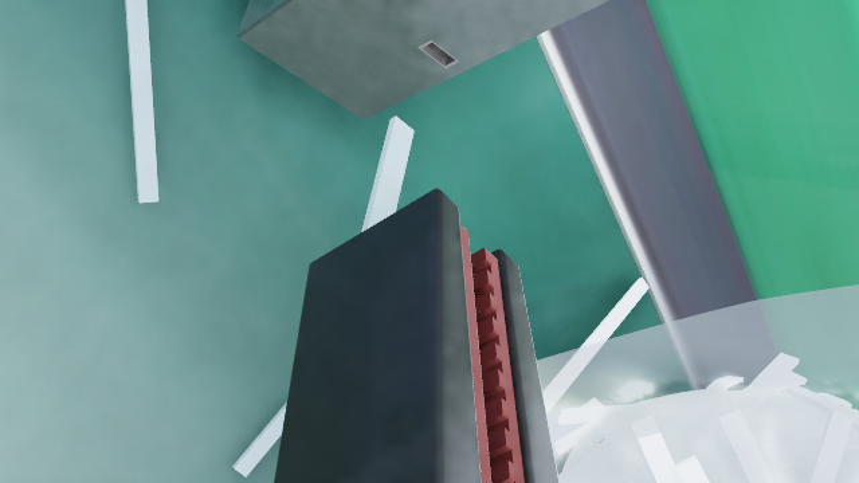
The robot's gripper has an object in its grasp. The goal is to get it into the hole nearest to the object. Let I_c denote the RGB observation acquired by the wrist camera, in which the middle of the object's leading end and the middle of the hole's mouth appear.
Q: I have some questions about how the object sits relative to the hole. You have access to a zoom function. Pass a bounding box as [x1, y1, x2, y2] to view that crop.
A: [260, 20, 600, 360]
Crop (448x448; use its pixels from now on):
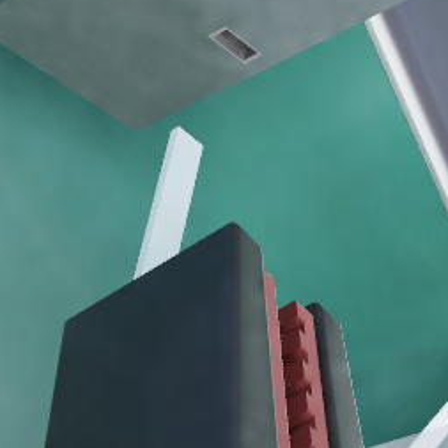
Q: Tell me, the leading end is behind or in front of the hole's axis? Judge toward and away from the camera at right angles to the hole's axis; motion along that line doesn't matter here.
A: in front
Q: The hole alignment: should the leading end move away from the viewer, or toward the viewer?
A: away
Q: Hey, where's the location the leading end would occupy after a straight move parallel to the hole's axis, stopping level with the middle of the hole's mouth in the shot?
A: (222, 9)
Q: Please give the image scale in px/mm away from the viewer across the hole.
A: 4.4
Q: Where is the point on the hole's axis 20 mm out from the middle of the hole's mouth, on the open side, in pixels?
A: (203, 165)
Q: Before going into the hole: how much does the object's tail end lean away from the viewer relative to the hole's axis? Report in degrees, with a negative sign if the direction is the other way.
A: -11
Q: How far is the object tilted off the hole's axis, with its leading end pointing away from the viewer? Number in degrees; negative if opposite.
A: 11
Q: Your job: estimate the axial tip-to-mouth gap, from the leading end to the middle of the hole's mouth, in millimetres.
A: 20.9
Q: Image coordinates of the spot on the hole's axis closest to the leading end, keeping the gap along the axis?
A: (202, 171)
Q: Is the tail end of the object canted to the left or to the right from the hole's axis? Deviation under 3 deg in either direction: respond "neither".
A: neither
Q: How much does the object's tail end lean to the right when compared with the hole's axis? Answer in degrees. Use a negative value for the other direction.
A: 1
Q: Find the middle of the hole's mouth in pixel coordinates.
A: (235, 45)
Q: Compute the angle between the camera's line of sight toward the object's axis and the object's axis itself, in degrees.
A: 47
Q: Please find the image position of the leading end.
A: (187, 138)
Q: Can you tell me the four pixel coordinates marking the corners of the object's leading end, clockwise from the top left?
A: (171, 131), (178, 126), (203, 145), (195, 150)
